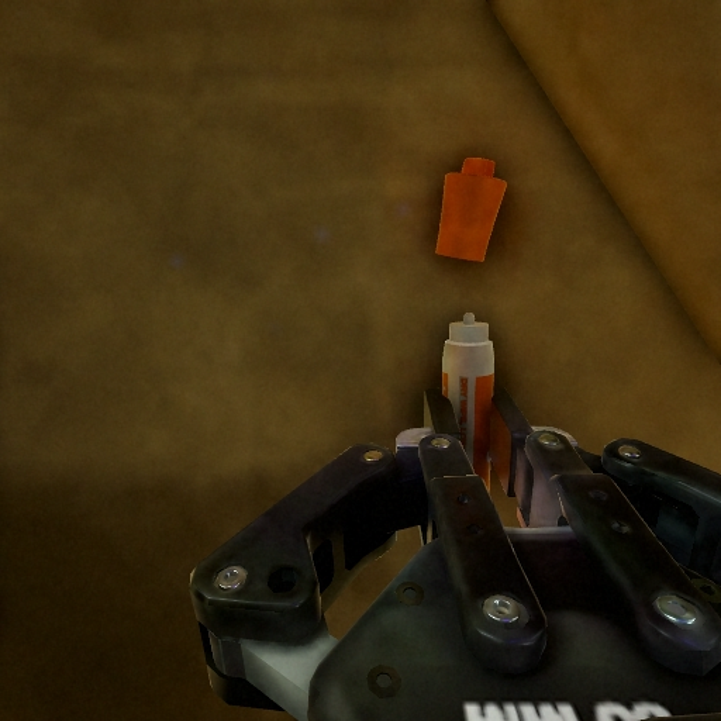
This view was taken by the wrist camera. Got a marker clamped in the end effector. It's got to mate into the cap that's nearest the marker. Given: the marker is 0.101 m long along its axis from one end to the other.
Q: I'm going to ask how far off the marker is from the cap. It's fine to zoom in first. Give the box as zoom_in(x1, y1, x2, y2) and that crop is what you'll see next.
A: zoom_in(370, 210, 640, 480)
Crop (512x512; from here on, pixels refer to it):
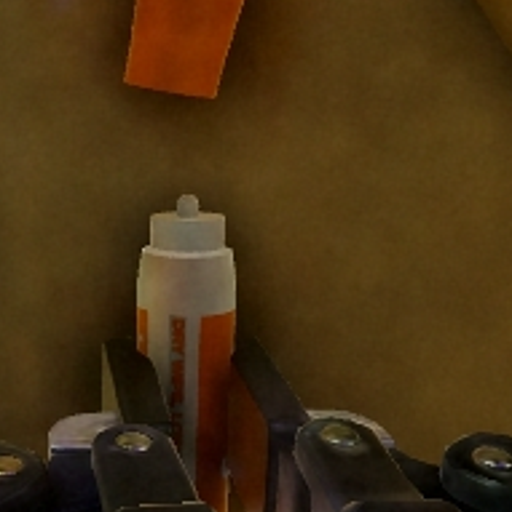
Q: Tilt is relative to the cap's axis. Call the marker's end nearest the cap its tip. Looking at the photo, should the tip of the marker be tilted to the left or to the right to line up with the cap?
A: To the right.
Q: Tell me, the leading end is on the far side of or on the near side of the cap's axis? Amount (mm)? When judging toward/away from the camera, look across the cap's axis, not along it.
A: Hard to tell from this view: somewhere between 3 mm to the near side and 25 mm to the far side. I'd look again from closer, or from another side.
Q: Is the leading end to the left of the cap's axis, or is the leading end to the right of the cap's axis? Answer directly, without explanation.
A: Right
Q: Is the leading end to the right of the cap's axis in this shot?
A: Yes
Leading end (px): x=188, y=194
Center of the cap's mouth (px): x=169, y=89
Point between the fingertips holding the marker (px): x=175, y=382
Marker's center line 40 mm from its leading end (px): x=182, y=409
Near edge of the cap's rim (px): x=167, y=91
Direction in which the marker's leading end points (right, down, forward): [-0.03, -0.98, -0.22]
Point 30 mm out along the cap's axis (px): x=132, y=258
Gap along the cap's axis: 17 mm
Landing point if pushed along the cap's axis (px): x=210, y=95
